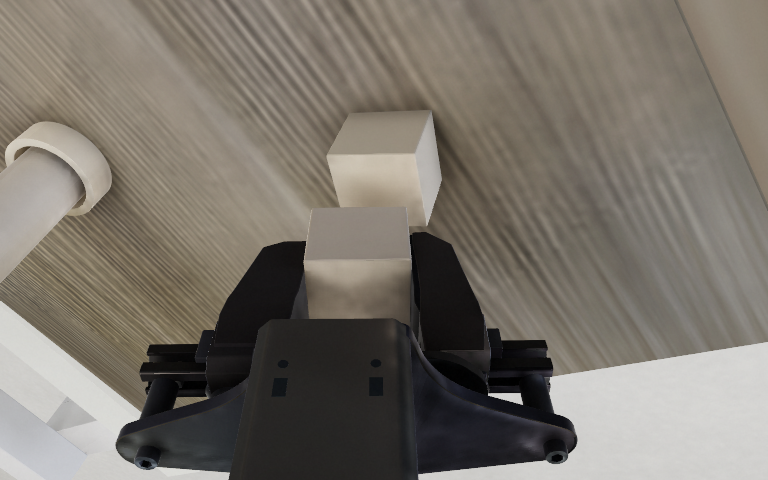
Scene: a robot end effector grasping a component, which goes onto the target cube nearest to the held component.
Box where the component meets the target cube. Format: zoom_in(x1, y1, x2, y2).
zoom_in(190, 50, 480, 340)
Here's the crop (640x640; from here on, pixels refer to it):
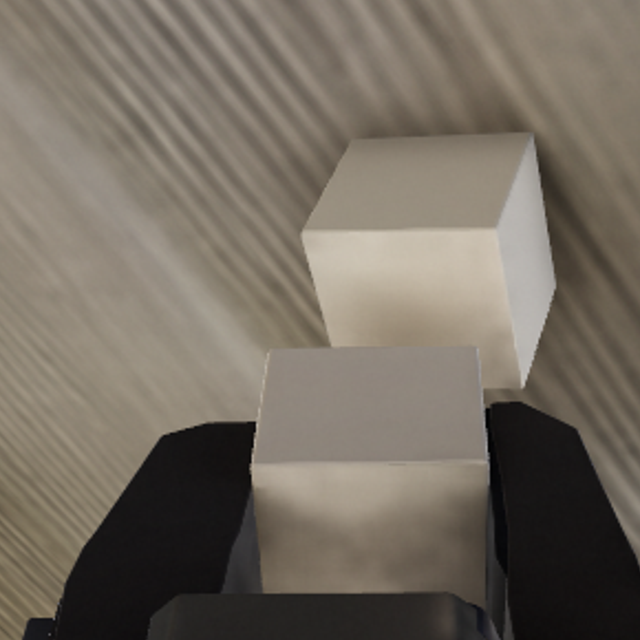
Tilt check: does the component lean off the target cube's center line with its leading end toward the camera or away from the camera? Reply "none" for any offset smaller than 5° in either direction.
Away
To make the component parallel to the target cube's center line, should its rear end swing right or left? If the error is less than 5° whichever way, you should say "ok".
Left
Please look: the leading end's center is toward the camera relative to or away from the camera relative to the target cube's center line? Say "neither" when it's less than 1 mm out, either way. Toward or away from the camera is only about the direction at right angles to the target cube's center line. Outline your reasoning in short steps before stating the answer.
Leading end at (376, 434), target cube at (413, 314)
Gap along the axis ≈ 20.9 mm
Pushed straight on, it lands at (414, 344)
Its miss has a component of 27.7 px away from the camera
Scale that way ≈ 4.9 px/mm
Offset = 27.7 / 4.9 = 5.7 mm
Answer: Away
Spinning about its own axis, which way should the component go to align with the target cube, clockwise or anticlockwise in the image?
It should go anticlockwise.
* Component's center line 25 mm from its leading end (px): (374, 544)
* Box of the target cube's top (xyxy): [296, 229, 525, 394]
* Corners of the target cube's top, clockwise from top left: (296, 230), (497, 229), (525, 394), (340, 388)
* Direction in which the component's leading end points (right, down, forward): [-0.02, -0.56, 0.83]
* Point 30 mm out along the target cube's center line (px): (356, 446)
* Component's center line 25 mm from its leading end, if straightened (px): (323, 560)
